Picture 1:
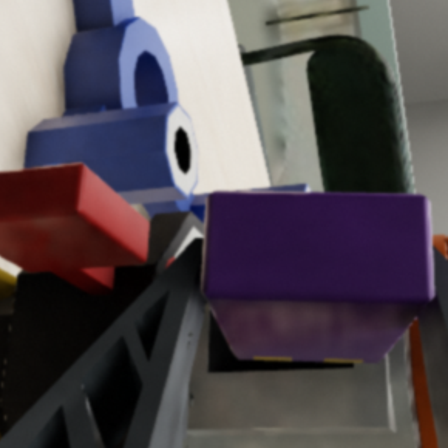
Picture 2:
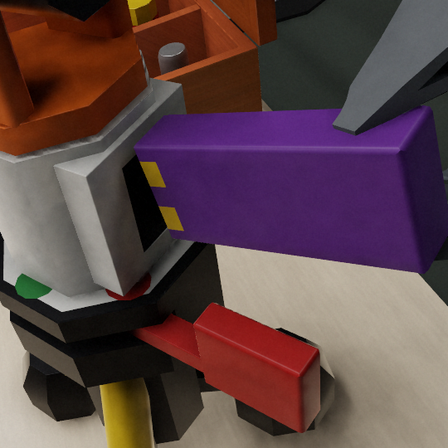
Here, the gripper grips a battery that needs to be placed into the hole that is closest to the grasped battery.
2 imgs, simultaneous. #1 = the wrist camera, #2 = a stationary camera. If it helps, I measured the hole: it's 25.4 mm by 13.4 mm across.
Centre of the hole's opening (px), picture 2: [152, 194]
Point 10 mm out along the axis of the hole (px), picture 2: [191, 207]
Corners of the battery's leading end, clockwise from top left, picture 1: [235, 286], [381, 290], [383, 364], [232, 359]
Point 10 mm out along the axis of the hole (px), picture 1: [263, 317]
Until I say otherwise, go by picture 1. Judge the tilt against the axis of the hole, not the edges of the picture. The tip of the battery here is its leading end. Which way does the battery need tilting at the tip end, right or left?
Right
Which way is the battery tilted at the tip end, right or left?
Left
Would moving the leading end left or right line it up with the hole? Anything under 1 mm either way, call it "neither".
Left
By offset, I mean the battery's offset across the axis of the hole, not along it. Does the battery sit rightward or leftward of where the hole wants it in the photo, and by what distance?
Rightward, 6.1 mm
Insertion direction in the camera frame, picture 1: [0.28, 0.38, 0.88]
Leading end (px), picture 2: [166, 178]
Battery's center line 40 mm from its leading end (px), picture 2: [367, 189]
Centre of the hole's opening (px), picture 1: [278, 331]
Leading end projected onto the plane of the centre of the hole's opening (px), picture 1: [314, 331]
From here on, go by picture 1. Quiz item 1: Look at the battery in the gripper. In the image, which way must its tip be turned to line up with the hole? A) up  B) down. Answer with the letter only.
B
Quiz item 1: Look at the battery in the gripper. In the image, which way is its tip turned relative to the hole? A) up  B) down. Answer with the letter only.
A
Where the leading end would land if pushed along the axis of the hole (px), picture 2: [147, 172]
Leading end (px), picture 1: [308, 324]
